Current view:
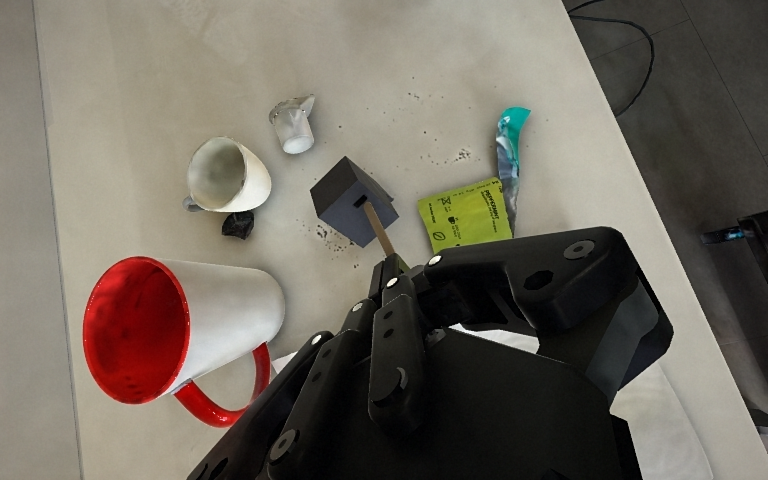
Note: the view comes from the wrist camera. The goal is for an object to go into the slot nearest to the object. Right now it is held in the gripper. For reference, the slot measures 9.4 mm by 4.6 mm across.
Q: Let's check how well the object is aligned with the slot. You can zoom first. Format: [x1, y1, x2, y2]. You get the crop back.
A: [320, 150, 420, 250]
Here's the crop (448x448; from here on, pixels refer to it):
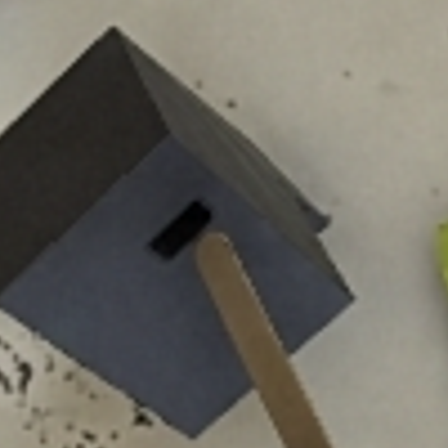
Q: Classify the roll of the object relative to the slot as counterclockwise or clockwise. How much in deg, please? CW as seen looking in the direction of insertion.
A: Can't tell exactly from this view: probably between 14° clockwise and 16° counterclockwise. I'd look again from closer, or from another side.
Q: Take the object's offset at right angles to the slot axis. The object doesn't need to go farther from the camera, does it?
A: No, it doesn't.
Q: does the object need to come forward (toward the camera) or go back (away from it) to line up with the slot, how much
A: forward, 2 mm
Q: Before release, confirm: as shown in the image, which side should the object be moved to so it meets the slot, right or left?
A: Left
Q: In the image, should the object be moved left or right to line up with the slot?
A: Left
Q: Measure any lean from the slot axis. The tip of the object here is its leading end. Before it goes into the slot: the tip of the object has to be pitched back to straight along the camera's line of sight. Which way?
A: Away from the lens
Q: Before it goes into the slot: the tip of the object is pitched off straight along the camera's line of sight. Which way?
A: Toward the lens
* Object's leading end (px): (205, 238)
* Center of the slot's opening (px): (181, 231)
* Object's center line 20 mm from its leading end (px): (255, 341)
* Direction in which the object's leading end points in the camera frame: [-0.36, -0.74, 0.57]
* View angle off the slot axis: 37°
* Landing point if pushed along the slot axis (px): (203, 234)
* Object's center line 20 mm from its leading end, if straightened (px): (248, 323)
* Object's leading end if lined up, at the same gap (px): (184, 236)
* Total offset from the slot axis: 3 mm
